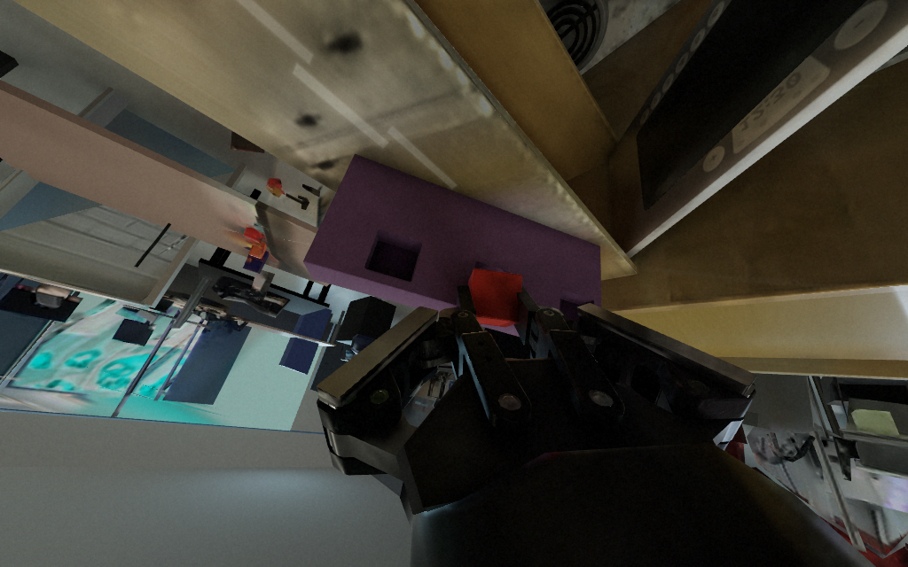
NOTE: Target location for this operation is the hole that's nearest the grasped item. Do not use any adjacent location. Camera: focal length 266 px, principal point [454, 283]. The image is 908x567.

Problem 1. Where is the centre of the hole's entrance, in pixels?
[492, 285]

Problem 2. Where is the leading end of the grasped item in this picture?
[487, 303]

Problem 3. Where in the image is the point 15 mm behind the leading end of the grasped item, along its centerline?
[491, 299]

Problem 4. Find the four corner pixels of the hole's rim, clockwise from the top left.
[476, 260], [514, 273], [509, 311], [468, 299]

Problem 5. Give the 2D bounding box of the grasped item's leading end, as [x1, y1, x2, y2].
[463, 280, 510, 327]

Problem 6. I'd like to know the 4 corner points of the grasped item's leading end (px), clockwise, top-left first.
[468, 280], [510, 286], [506, 327], [463, 321]

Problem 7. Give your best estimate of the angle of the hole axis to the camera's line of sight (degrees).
31.3

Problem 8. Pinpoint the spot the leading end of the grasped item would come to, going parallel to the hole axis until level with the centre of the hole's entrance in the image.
[483, 306]

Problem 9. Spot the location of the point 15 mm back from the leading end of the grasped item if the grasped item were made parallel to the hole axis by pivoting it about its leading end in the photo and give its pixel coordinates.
[496, 297]

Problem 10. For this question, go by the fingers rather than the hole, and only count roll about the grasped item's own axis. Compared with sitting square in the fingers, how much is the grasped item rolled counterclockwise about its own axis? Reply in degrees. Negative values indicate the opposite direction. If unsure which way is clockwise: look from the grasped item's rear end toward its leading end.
-8.7

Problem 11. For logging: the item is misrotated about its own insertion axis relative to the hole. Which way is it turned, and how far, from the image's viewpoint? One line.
counterclockwise 5.3 degrees

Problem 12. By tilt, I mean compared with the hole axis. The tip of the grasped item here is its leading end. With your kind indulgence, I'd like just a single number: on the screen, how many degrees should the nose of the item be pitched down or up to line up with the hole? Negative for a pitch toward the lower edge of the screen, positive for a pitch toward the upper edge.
-5.0°

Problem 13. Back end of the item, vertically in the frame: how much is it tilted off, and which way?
5.0°, down

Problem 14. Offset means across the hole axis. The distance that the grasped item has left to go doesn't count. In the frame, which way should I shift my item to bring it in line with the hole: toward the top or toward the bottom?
top

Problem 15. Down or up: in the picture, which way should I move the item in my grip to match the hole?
up
